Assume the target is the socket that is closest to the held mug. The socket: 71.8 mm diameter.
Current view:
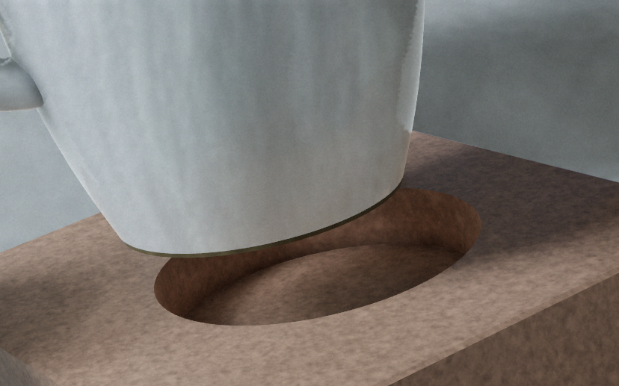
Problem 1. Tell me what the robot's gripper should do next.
Shift the held mug 9.0 mm right and 3.5 mm away from the camera. Then guide it straight in.
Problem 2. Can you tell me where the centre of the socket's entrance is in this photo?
(316, 251)
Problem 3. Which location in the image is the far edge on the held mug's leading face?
(253, 161)
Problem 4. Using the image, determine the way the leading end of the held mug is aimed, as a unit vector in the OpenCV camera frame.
[0.21, 0.92, 0.33]
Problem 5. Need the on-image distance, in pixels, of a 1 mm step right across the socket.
4.6
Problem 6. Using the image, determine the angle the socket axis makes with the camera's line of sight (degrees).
69 deg
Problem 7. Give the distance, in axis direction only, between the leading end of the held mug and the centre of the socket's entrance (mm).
14.9 mm
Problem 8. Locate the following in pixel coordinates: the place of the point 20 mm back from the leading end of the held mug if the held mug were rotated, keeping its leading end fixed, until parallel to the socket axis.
(240, 114)
